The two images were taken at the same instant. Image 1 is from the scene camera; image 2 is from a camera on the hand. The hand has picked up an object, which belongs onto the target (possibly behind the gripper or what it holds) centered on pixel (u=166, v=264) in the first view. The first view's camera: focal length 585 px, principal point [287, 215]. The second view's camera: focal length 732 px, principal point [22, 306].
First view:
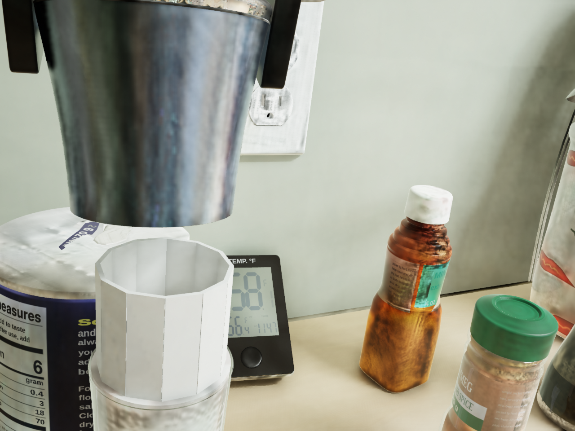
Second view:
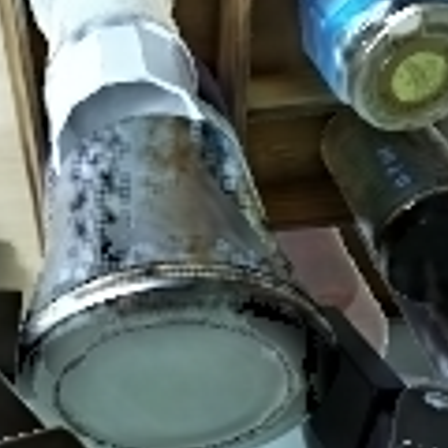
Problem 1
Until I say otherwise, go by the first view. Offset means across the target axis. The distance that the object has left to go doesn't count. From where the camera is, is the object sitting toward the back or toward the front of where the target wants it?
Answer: back
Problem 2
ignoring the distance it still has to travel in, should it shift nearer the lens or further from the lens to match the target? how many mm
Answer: nearer the lens, 2 mm
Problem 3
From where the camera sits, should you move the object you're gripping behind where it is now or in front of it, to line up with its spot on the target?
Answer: In front
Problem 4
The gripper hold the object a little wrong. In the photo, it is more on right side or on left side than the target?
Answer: Left side
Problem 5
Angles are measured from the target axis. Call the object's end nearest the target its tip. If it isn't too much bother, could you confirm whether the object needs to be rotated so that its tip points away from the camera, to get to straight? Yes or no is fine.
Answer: Yes
